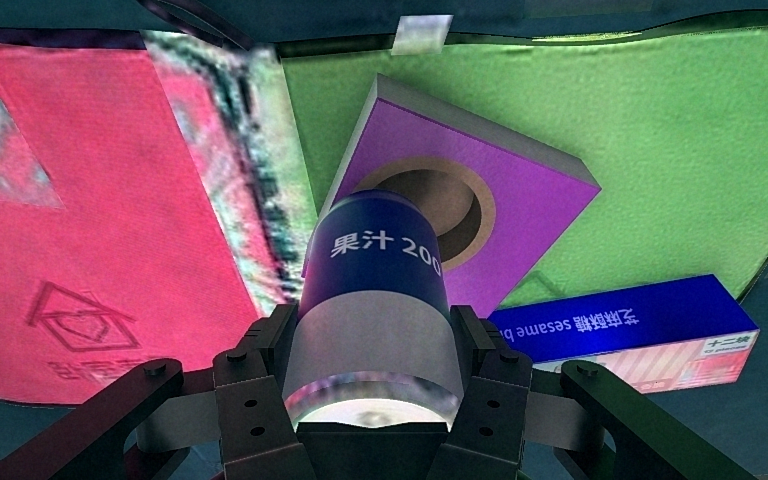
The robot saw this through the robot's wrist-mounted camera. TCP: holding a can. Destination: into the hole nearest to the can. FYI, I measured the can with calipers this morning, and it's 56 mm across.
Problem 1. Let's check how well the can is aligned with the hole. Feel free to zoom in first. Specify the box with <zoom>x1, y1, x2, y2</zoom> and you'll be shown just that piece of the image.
<zoom>190, 80, 590, 480</zoom>
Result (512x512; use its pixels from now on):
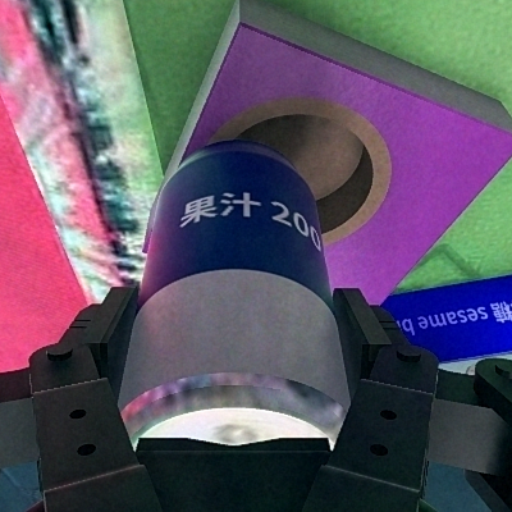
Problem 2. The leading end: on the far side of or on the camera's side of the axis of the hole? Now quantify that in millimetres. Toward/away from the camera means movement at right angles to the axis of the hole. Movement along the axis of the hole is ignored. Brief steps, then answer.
Leading end at (237, 197), hole at (293, 182)
Gap along the axis ≈ 5.8 mm
Pushed straight in, it lands at (237, 187)
Its miss has a component of 1.6 px away from the camera
Scale that way ≈ 2.1 px/mm
Offset = 1.6 / 2.1 = 0.8 mm
=> Far side, 0.8 mm
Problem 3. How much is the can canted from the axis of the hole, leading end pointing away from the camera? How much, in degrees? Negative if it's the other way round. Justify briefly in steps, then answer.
If it were straight, the can would be seen about 39° from end-on
It's seen about 37° from end-on
Its tail end leans 39 - 37 = 2° towards the camera, so its leading end points away from the camera
=> 2
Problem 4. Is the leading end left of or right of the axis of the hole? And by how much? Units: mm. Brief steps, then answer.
Leading end at (237, 197), hole at (293, 182)
Gap along the axis ≈ 5.8 mm
Pushed straight in, it lands at (237, 187)
Its miss has a component of 56.7 px left
Scale that way ≈ 2.67 px/mm
Offset = 56.7 / 2.67 = 21.2 mm
=> Left, 21.2 mm
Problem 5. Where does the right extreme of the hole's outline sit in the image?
(373, 178)
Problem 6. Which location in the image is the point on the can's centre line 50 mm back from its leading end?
(235, 299)
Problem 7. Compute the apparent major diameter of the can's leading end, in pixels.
133 px
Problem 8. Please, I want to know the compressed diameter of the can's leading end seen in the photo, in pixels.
106 px
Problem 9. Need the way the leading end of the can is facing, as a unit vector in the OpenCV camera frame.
[-0.01, -0.61, 0.79]
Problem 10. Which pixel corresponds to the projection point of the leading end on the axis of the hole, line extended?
(294, 192)
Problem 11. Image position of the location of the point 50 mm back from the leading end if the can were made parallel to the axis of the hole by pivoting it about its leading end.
(235, 303)
